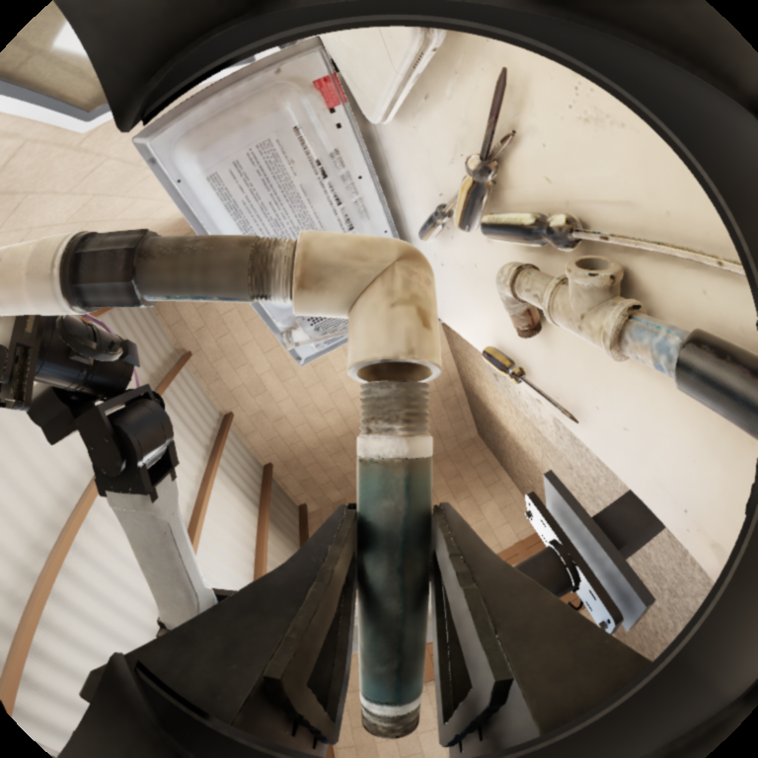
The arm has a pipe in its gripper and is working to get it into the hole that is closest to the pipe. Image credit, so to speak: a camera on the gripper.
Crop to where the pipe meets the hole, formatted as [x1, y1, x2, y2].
[200, 330, 540, 670]
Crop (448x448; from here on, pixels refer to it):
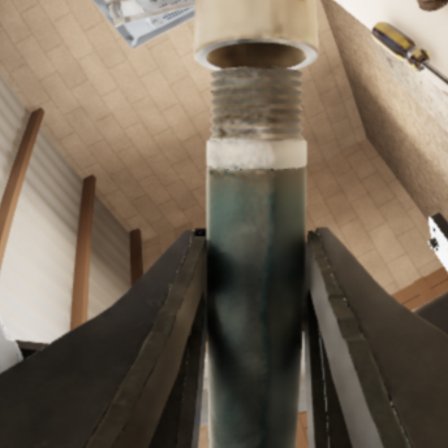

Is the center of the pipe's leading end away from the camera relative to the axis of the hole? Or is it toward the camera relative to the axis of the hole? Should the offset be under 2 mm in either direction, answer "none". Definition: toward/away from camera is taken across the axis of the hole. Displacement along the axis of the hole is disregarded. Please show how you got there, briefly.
Leading end at (256, 73), hole at (256, 58)
Gap along the axis ≈ 3.4 mm
Pushed straight in, it lands at (256, 58)
Its miss has a component of 0.3 px toward the camera
Scale that way ≈ 1.35 px/mm
Offset = 0.3 / 1.35 = 0.2 mm
Answer: none

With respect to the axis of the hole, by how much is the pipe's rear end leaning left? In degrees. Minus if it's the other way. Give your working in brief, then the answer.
Leading end at (256, 73)
50 mm back along its center line: (255, 298)
If it were straight, that would be at (258, 307)
The difference has a component of 3.4 px left
At about 4.73 px/mm, that's 3.4 / 4.73 = 0.7 mm
Its rear end leans asin(0.7 / 50) = 1° that way, so its leading end points right
Answer: 1

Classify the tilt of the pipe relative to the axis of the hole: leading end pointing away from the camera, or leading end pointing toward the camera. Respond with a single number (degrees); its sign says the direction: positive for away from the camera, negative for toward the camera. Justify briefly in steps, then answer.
Leading end at (256, 73)
50 mm back along its center line: (255, 298)
If it were straight, that would be at (258, 307)
The difference has a component of 7.0 px away from the camera
At about 1.07 px/mm, that's 7.0 / 1.07 = 6.5 mm
Its rear end leans asin(6.5 / 50) = 7° that way, so its leading end points toward the camera
Answer: -7
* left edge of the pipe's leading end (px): (210, 73)
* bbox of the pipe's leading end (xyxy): [210, 66, 302, 79]
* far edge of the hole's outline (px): (256, 71)
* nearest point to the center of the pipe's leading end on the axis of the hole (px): (256, 73)
